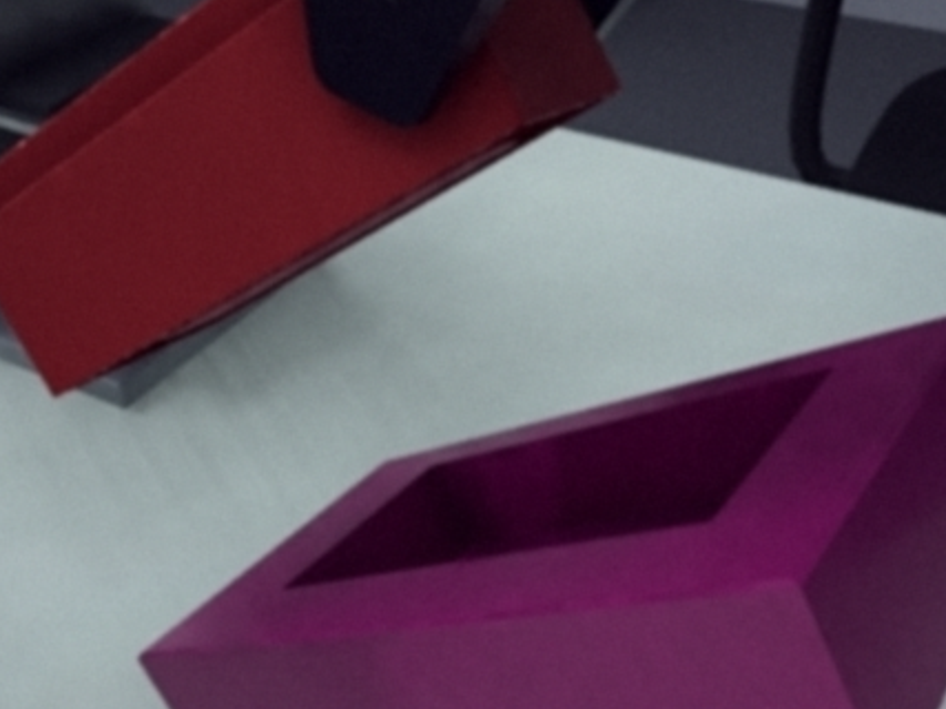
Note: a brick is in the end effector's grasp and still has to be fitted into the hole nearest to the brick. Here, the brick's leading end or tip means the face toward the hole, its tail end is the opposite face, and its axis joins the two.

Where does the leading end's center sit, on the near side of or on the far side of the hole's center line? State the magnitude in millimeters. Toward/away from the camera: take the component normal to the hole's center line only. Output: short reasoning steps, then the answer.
Leading end at [334, 247], hole at [537, 486]
Gap along the axis ≈ 35.4 mm
Pushed straight in, it lands at [478, 524]
Its miss has a component of 7.3 px to the near side
Scale that way ≈ 2.44 px/mm
Offset = 7.3 / 2.44 = 3.0 mm
=> 3.0 mm to the near side
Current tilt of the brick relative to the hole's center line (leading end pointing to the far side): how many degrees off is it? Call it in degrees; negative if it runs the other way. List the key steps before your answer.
If it were straight, the brick would be seen about 88° from end-on
It's seen about 93° from end-on
Its tail end leans 93 - 88 = 5° to the far side, so its leading end points to the near side
=> -5
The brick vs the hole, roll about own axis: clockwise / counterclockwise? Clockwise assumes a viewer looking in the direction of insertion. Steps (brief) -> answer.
Across its leading end, its midline runs from [140, 359] to [581, 104]
Matched to the hole, that would run from [186, 337] to [543, 119]
So it's rolled about 15° counterclockwise
=> Counterclockwise
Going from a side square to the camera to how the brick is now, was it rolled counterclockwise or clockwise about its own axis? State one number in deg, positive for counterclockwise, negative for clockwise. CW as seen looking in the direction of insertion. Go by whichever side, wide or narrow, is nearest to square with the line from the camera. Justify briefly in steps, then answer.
Across its leading end, its midline runs from [140, 359] to [581, 104]
Square to the camera, that would run from [73, 387] to [590, 109]
So it's rolled about 31° clockwise
=> -31
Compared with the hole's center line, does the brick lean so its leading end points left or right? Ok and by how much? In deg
1° right
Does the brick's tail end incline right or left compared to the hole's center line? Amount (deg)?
1° left
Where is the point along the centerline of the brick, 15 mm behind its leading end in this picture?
[263, 118]
